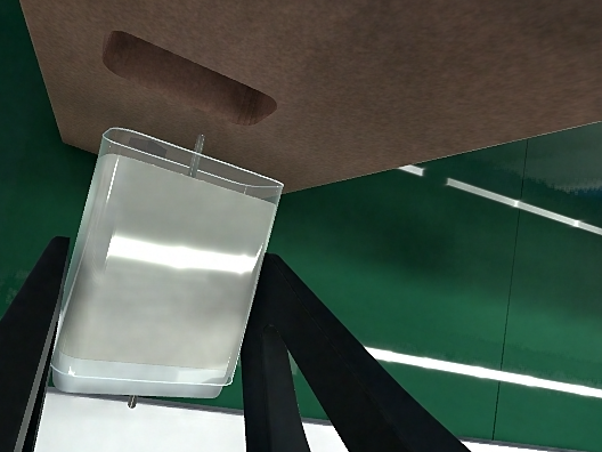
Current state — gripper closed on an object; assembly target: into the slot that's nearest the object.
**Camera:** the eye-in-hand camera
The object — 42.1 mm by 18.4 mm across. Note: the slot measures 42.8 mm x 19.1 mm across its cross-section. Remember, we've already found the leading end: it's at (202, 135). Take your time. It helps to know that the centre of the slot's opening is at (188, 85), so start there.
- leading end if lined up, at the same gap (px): (173, 131)
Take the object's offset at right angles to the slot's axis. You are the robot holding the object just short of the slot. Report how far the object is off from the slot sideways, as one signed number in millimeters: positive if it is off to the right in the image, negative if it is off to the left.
+6.6 mm
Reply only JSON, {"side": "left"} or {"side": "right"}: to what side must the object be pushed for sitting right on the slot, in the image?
{"side": "left"}
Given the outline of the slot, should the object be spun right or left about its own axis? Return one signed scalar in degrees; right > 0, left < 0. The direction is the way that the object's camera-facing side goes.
-9
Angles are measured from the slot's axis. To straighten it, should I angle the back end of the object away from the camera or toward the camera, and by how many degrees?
Toward the camera, 7 degrees
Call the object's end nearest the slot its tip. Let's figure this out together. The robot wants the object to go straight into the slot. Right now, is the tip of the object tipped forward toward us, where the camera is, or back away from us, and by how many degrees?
Forward toward us, 7 degrees.
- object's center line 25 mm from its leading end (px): (174, 241)
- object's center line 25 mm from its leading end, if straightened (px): (170, 240)
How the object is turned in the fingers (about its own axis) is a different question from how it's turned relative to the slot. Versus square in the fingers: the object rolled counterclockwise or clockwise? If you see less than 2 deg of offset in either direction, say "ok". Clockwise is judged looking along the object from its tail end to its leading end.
clockwise
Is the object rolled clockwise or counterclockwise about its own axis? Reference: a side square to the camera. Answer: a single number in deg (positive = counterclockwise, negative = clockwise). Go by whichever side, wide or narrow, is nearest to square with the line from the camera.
-23
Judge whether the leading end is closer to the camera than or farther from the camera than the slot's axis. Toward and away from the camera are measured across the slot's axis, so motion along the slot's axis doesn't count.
closer
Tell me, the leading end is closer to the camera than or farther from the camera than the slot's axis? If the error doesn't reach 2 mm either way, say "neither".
closer
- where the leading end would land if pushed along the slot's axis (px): (216, 86)
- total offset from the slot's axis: 7.3 mm
